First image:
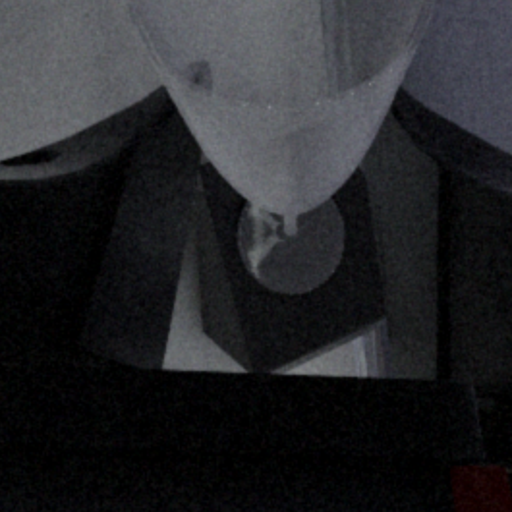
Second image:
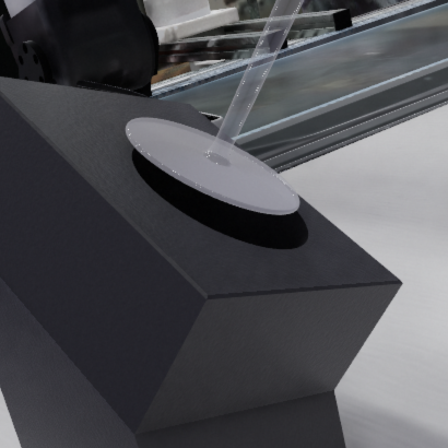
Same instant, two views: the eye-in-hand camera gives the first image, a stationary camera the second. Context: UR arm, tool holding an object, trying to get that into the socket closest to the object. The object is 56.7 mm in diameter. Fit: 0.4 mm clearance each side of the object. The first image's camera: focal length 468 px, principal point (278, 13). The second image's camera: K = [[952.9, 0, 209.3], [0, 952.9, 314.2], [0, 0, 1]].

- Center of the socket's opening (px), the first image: (288, 216)
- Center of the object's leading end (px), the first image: (290, 232)
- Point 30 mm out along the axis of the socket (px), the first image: (287, 197)
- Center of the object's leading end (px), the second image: (212, 166)
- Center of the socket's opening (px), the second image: (221, 192)
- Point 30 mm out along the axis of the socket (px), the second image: (268, 102)
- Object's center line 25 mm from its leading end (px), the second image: (248, 90)
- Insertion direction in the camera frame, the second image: [-0.43, 0.79, 0.45]
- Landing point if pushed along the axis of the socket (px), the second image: (208, 176)
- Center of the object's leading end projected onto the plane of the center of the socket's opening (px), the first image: (290, 234)
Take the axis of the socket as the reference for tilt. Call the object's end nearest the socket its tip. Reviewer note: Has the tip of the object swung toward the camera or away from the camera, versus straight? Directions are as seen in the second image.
The tip has swung 2.9° toward the camera.
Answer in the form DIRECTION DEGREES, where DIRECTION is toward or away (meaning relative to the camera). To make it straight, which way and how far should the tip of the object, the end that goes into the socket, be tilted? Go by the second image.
away 2.9
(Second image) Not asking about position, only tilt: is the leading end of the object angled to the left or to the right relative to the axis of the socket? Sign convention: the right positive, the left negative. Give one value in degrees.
+1.5
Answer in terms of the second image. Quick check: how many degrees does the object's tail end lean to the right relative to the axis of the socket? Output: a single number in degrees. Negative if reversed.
-1.5
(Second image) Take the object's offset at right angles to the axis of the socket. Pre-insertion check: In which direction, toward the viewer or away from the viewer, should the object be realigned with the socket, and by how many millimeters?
Toward the viewer, 7 mm
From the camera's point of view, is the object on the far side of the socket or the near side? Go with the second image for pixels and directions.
The far side
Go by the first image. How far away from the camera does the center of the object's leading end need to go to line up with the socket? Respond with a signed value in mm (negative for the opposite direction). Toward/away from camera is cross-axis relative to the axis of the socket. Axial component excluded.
+9
